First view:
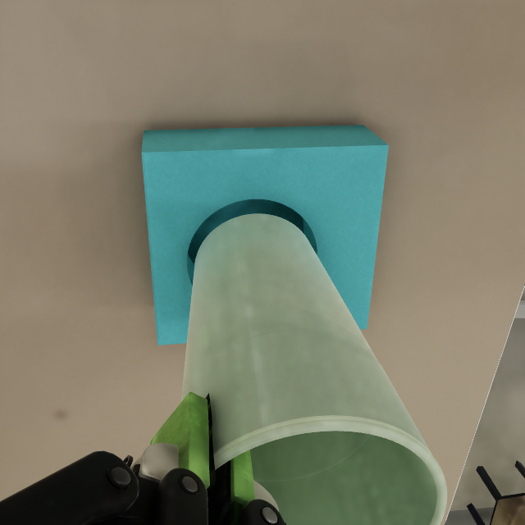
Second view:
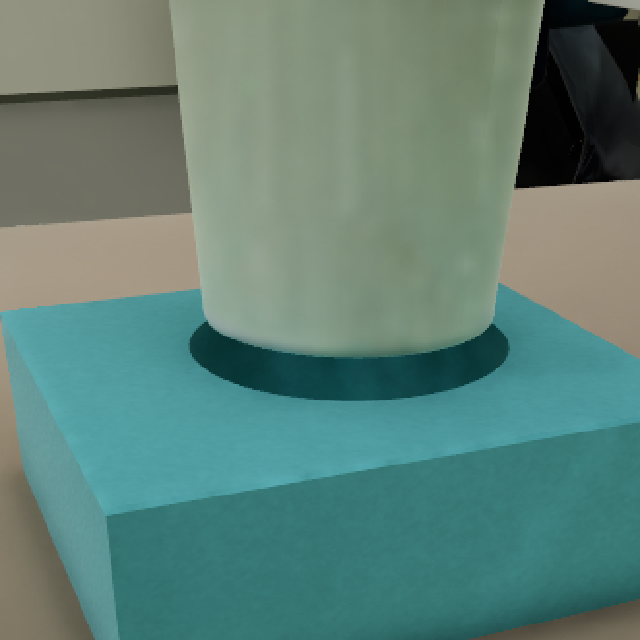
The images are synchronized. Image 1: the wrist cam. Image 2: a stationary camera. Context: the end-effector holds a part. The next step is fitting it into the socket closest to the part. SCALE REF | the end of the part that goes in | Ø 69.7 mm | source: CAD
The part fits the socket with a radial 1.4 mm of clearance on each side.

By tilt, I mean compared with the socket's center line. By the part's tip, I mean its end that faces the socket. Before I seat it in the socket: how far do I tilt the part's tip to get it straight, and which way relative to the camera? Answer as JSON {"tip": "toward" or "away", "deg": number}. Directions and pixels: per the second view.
{"tip": "away", "deg": 4}
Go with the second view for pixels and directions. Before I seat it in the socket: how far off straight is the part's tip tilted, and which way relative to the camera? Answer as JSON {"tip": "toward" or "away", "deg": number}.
{"tip": "toward", "deg": 4}
